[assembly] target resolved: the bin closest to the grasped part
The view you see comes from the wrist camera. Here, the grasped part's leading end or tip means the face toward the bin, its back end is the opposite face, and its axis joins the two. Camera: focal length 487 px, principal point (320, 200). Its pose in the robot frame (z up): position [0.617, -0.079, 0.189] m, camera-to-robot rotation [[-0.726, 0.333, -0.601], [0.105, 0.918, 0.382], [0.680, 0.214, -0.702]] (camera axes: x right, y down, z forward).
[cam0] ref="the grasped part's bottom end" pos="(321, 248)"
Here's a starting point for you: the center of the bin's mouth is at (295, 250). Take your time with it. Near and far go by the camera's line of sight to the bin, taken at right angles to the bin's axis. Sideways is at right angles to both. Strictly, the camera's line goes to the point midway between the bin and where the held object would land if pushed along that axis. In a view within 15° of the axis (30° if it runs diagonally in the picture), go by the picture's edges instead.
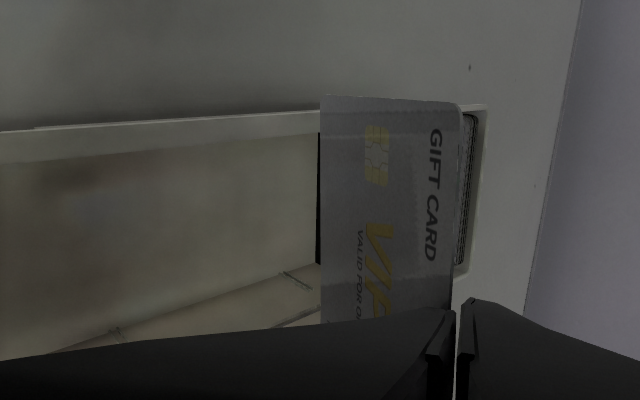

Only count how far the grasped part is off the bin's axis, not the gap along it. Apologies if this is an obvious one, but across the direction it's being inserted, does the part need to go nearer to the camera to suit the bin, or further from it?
further

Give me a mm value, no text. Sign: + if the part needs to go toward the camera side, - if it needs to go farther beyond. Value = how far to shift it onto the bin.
-25.8

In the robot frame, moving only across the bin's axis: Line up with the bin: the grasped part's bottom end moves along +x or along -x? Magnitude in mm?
-x, 16.9 mm

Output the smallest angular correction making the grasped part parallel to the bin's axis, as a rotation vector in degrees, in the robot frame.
[-5, -16, 0]
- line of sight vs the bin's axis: 45 degrees

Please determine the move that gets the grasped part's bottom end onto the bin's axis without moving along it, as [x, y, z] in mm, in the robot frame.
[-16.9, 19.9, 0.0]
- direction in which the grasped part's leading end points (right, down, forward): [-0.43, -0.22, 0.87]

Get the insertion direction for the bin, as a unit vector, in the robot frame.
[0.00, 0.00, -1.00]
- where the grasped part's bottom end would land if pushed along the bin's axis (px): (249, 218)
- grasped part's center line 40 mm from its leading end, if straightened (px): (441, 298)
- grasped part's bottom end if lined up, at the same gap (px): (366, 282)

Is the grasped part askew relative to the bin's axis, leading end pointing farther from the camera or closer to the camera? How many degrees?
farther, 16 degrees

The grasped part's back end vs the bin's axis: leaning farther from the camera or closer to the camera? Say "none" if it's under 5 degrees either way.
closer

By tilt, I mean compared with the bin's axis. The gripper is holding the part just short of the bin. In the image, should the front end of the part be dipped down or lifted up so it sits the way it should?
down

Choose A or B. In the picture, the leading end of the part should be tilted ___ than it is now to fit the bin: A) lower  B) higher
A
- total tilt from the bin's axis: 17 degrees
